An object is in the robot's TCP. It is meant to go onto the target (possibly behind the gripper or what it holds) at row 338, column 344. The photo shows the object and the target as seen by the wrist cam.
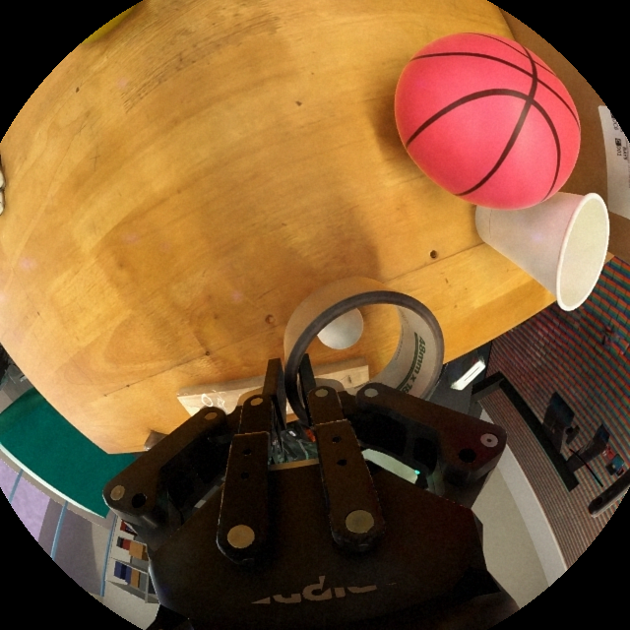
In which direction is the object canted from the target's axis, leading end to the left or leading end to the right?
left

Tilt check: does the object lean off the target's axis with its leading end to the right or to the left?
left

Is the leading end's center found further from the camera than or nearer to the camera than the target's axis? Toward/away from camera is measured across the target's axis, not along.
nearer

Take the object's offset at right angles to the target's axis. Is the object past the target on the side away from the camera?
No

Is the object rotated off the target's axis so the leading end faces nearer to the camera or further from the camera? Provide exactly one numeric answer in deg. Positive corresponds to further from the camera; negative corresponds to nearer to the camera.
13

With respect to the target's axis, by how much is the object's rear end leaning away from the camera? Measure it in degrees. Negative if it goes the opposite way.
-13

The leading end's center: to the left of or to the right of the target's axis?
right

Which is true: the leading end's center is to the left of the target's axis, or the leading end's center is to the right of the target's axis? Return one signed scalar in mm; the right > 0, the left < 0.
4

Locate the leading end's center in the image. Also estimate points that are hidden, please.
[350, 342]

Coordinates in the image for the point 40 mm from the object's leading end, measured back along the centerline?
[369, 369]

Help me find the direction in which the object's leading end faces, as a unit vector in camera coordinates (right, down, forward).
[-0.14, -0.29, 0.95]

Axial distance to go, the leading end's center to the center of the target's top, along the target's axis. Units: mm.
14 mm

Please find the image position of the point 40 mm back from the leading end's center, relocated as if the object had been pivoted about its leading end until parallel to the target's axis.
[365, 383]
